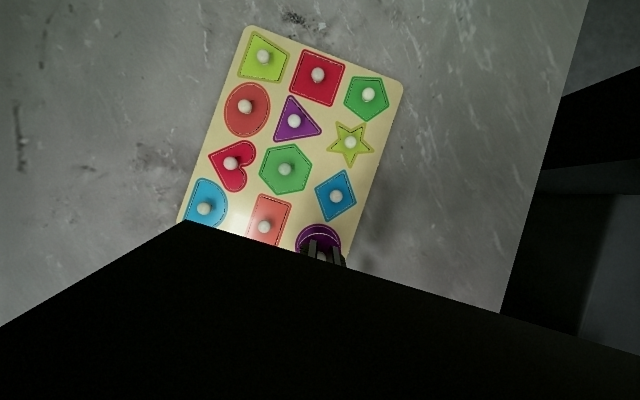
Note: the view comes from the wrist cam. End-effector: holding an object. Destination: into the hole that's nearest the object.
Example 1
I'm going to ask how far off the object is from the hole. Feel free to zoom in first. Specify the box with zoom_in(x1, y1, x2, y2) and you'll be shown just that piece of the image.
zoom_in(270, 190, 370, 290)
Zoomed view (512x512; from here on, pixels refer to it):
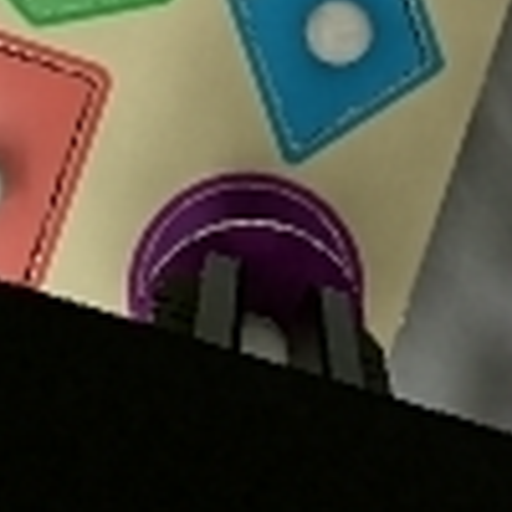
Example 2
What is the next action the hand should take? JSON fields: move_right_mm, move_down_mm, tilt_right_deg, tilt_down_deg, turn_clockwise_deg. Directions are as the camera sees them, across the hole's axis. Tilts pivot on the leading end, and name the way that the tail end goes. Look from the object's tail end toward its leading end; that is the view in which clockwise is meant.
{"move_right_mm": 0.8, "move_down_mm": -2.0, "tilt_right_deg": 1, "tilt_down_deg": -5, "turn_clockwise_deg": 0}
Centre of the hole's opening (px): [246, 290]
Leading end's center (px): [249, 333]
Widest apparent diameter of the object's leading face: 231 px
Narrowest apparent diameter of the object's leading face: 223 px
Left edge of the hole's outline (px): [141, 291]
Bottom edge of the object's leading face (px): [249, 444]
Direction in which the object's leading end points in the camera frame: [-0.04, -0.08, 1.00]
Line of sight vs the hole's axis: 12.7 degrees
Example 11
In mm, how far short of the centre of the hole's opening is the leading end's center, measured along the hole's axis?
Can't tell exactly when looking along the axis: probably 23 to 47 mm. A look from the side would settle it.
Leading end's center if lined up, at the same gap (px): [254, 321]
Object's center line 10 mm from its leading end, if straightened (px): [252, 347]
